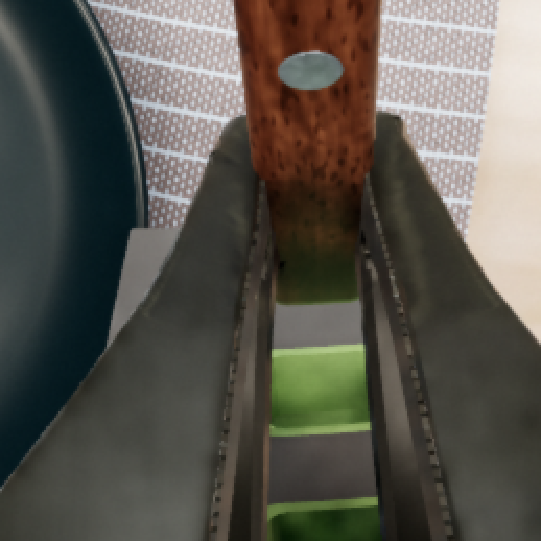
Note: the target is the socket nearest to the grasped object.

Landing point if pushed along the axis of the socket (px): (321, 380)
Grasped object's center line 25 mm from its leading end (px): (314, 208)
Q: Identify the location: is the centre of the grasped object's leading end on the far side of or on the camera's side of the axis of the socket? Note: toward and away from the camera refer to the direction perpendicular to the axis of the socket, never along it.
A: Far side
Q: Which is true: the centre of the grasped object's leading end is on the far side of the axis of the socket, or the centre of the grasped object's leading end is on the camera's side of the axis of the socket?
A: Far side
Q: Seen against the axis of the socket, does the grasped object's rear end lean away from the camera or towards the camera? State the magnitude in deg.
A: 26.8° towards
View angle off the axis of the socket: 40.2°
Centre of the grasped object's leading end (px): (316, 276)
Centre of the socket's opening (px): (322, 388)
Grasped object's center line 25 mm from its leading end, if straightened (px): (310, 144)
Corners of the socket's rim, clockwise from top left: (260, 356), (377, 349), (389, 420), (261, 429)
